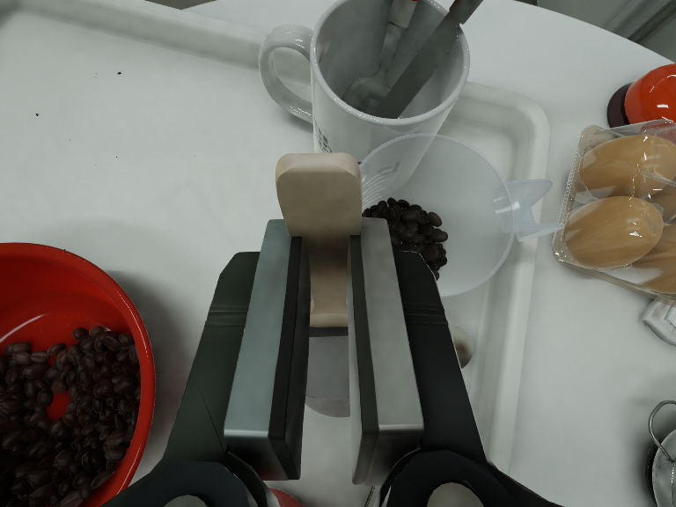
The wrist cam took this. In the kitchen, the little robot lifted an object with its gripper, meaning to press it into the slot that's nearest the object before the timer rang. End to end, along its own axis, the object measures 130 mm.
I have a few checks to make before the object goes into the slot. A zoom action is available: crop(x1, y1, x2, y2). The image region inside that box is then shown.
crop(150, 80, 430, 360)
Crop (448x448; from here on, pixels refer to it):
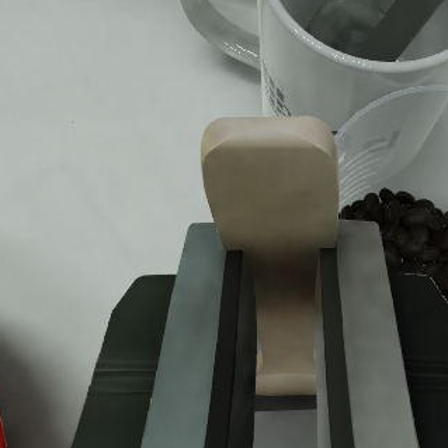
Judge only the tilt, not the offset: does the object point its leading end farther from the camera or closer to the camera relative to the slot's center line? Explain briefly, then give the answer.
If it were straight, the object would be seen about 23° from end-on
It's seen about 8° from end-on
Its rear end leans 23 - 8 = 15° closer to the camera, so its leading end points farther from the camera
=> Farther
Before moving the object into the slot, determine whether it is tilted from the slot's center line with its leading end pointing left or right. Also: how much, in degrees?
Left, 2°
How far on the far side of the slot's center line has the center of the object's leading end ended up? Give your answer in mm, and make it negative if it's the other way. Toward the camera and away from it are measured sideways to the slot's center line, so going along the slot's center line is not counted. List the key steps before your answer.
Leading end at (291, 391), slot at (291, 395)
Gap along the axis ≈ 3.2 mm
Pushed straight in, it lands at (292, 395)
Its miss has a component of 0.5 px closer to the camera
Scale that way ≈ 3.19 px/mm
Offset = 0.5 / 3.19 = 0.2 mm
=> -0.2
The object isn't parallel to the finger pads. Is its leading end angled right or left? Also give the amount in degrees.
0°
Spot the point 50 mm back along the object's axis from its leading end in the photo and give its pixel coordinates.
(288, 356)
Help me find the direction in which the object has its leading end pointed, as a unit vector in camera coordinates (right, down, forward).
[0.00, 0.34, 0.94]
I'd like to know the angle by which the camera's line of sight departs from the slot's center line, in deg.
23°
